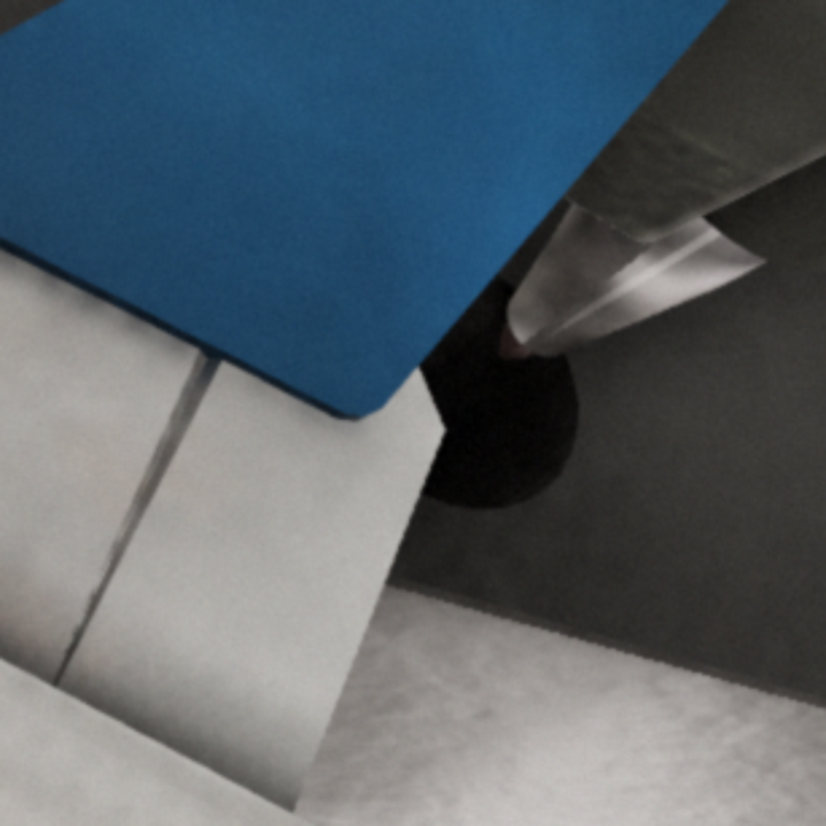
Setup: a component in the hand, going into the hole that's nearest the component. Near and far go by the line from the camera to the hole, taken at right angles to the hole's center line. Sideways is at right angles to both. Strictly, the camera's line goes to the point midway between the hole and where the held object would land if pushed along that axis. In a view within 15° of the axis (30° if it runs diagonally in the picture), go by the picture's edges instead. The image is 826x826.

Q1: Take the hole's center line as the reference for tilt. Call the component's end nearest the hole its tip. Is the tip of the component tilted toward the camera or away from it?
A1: toward
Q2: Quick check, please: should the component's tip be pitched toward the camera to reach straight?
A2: No
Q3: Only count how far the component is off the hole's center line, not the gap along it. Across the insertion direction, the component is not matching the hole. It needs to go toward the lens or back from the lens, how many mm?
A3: Toward the lens, 2.9 mm.
